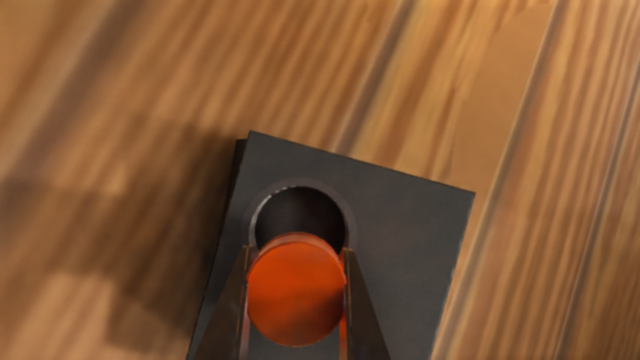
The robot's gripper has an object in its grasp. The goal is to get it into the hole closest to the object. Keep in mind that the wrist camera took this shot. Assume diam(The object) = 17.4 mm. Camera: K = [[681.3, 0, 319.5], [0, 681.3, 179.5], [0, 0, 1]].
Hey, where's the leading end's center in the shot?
[297, 278]

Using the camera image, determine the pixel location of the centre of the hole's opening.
[299, 236]

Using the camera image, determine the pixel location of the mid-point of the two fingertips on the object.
[297, 249]

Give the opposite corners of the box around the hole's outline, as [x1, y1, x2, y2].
[249, 186, 348, 285]

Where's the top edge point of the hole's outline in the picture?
[299, 185]

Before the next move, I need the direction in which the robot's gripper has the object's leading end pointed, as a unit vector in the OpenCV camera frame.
[-0.03, 0.04, 1.00]

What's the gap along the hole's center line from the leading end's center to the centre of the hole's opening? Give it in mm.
Hard to tell from nearly end-on: roughly 0 to 14 mm. A look from the side would help.

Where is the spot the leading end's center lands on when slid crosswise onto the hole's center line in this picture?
[298, 238]

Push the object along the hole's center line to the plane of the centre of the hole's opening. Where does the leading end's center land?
[297, 274]

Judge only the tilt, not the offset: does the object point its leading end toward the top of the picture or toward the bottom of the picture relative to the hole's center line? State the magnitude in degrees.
1° down

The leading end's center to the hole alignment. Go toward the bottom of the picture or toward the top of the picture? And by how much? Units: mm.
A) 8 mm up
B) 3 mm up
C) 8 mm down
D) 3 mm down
A

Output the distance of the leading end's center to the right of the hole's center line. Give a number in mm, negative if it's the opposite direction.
0

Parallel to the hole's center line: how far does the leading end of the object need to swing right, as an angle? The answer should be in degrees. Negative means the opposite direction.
1

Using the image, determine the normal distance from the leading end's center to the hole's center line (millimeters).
8
